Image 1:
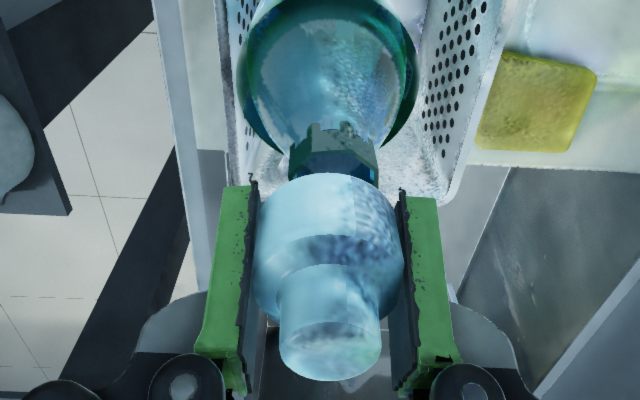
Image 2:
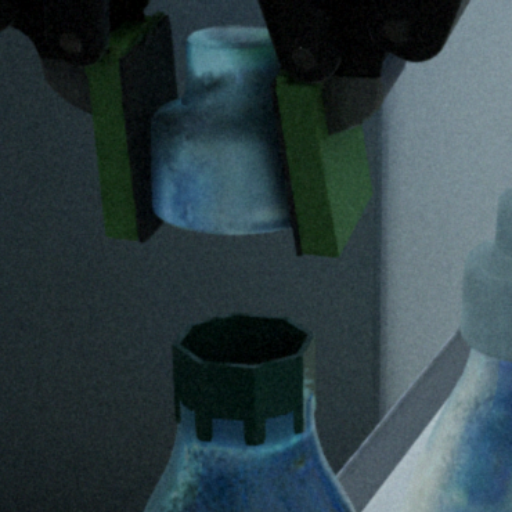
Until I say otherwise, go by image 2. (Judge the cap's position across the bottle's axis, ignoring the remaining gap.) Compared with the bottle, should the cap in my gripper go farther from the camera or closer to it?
It should go closer to the camera.
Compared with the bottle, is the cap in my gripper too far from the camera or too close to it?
It's too far from the camera.
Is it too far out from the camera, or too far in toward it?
Too far out from the camera, 7.5 mm.
